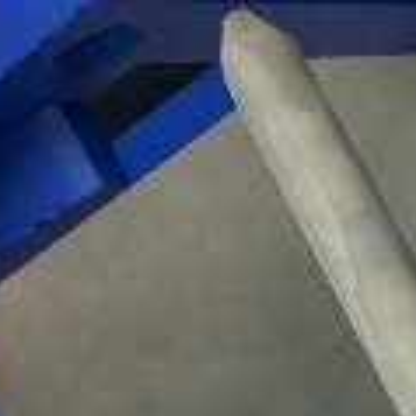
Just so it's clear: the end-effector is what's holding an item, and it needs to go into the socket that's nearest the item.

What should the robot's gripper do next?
Swing the item's rear end 27 deg away from the camera, pivoting on its leading end. Shift the item 15.2 mm left and 13.6 mm away from the camera. Then slide it straight in.
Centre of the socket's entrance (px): x=95, y=51
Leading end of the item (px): x=238, y=20
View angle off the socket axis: 73 deg
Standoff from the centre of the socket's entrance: 8.3 mm
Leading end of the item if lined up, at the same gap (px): x=132, y=116
